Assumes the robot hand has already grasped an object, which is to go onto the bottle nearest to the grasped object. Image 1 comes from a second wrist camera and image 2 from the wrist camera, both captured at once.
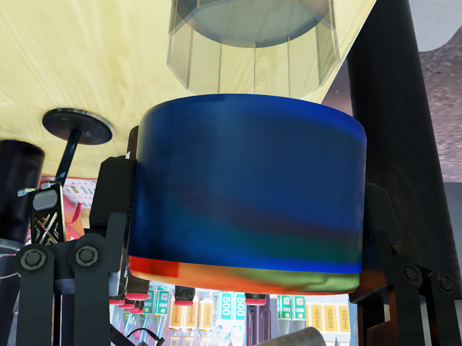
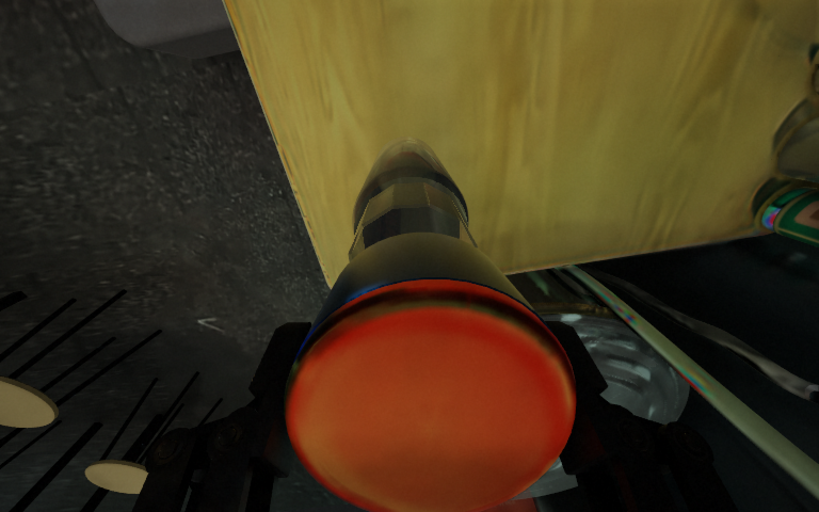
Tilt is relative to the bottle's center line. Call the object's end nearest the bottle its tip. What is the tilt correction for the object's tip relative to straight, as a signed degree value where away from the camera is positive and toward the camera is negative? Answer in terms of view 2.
-12°

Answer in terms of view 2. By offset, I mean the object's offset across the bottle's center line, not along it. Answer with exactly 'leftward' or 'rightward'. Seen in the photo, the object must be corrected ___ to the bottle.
leftward

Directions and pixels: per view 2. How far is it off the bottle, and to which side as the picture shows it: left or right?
0.9 mm to the right

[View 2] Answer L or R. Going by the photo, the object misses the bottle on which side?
R

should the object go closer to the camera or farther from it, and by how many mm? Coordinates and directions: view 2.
closer to the camera, 4.5 mm

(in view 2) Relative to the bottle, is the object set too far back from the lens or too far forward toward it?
Too far back from the lens, 4.5 mm.

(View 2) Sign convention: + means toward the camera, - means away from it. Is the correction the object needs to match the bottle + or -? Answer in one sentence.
The correction is +.
